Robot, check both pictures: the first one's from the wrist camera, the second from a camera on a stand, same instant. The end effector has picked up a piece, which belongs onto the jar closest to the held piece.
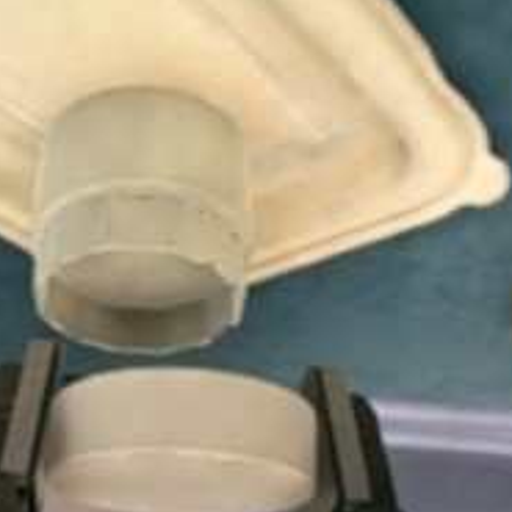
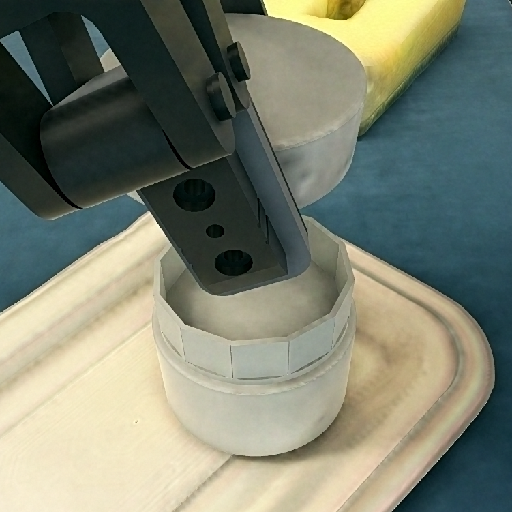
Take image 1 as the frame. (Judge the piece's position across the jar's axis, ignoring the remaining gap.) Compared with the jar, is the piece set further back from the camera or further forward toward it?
Further forward

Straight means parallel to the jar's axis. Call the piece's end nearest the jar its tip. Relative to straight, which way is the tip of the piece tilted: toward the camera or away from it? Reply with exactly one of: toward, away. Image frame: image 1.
toward

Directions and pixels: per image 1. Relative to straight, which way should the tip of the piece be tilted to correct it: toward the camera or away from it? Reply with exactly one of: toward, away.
away
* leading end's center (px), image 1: (183, 415)
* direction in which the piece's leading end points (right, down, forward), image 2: [0.03, 0.65, 0.76]
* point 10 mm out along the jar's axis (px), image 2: (249, 236)
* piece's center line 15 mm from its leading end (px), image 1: (180, 486)
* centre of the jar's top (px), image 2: (250, 268)
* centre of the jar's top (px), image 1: (138, 305)

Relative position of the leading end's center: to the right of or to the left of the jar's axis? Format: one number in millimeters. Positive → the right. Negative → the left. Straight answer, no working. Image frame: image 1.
10.5
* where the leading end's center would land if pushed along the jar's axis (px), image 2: (231, 240)
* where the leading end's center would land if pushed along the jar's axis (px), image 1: (186, 298)
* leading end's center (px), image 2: (225, 142)

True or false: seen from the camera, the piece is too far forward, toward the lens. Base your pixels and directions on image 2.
False

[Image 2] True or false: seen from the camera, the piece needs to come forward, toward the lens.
True

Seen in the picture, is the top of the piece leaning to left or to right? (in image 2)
right

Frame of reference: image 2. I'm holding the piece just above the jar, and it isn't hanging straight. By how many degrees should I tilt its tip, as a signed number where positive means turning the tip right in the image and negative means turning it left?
5°
